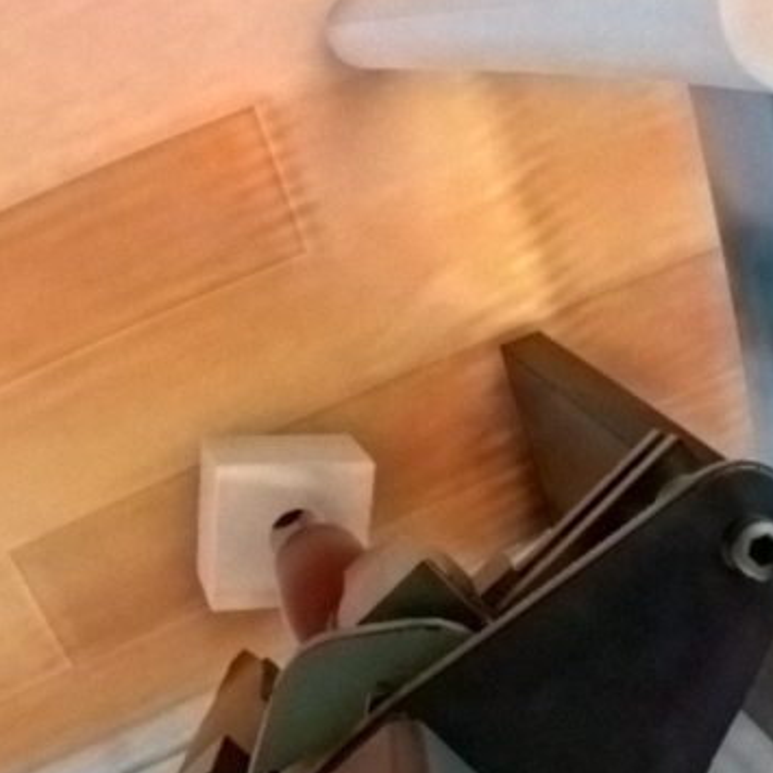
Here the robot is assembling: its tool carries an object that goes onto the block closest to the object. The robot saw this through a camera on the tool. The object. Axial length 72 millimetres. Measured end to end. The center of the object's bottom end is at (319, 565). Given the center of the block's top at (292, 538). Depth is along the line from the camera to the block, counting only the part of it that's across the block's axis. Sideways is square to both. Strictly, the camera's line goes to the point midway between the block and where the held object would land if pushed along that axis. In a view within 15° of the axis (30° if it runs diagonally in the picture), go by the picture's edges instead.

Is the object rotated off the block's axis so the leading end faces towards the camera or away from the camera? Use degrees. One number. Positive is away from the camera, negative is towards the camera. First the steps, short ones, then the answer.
Leading end at (319, 565)
10 mm back along its center line: (330, 588)
If it were straight, that would be at (334, 590)
The difference has a component of 3.8 px towards the camera
At about 4.89 px/mm, that's 3.8 / 4.89 = 0.8 mm
Its tail end leans asin(0.8 / 10) = 5° that way, so its leading end points away from the camera
Answer: 5
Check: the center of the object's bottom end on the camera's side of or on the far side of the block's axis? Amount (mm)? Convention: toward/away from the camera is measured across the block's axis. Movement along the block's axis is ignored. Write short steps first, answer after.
Leading end at (319, 565), block at (292, 538)
Gap along the axis ≈ 6.6 mm
Pushed straight on, it lands at (310, 550)
Its miss has a component of 19.2 px away from the camera
Scale that way ≈ 4.7 px/mm
Offset = 19.2 / 4.7 = 4.1 mm
Answer: far side, 4.1 mm
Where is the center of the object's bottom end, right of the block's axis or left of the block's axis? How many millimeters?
right, 1.7 mm
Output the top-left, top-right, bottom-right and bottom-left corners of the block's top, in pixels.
(215, 466), (377, 462), (362, 603), (210, 612)
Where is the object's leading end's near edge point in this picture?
(297, 527)
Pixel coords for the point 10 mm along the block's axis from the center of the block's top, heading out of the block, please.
(306, 561)
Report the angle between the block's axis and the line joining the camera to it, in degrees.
28°
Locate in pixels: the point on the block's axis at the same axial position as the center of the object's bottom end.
(301, 553)
